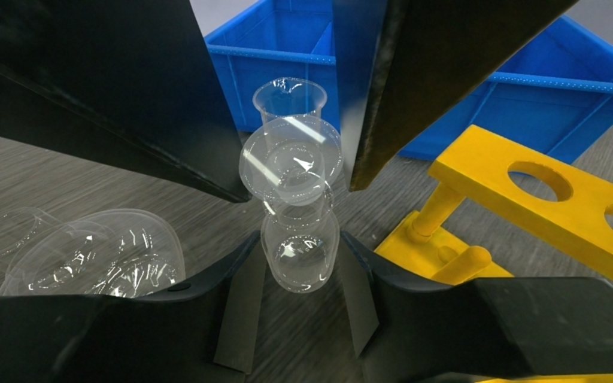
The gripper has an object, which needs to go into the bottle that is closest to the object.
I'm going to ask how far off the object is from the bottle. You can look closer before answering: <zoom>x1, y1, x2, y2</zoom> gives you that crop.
<zoom>220, 120, 360, 260</zoom>
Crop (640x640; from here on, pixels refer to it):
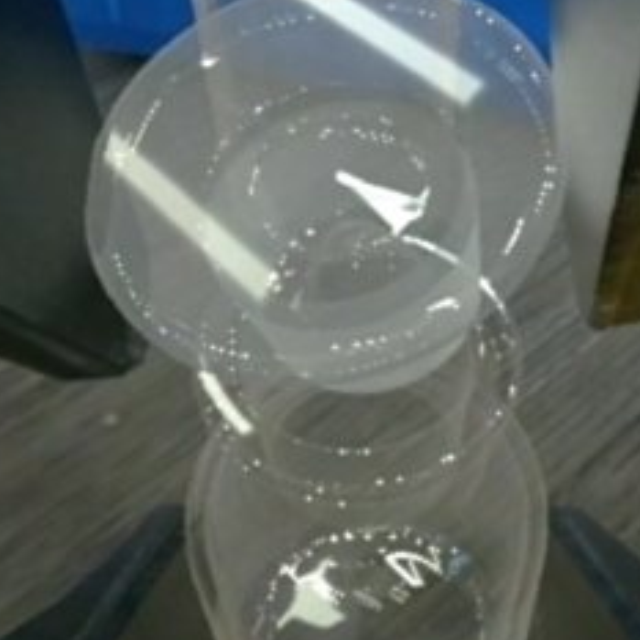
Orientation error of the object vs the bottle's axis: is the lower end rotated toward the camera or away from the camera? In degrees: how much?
Away, 9 degrees
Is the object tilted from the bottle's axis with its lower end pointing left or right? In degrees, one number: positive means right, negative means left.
+10
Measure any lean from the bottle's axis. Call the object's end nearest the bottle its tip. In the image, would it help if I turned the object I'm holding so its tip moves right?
No
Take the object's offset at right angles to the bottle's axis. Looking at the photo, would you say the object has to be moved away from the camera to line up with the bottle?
No
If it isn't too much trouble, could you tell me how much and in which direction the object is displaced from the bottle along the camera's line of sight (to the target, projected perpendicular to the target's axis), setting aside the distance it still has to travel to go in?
1.4 mm away from the camera
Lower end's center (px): (370, 292)
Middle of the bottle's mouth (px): (356, 345)
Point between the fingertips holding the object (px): (343, 195)
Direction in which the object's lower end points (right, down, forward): [0.17, 0.48, 0.86]
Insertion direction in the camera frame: [0.01, 0.62, 0.78]
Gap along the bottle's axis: 0.64 cm
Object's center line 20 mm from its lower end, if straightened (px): (363, 131)
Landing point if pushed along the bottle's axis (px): (372, 333)
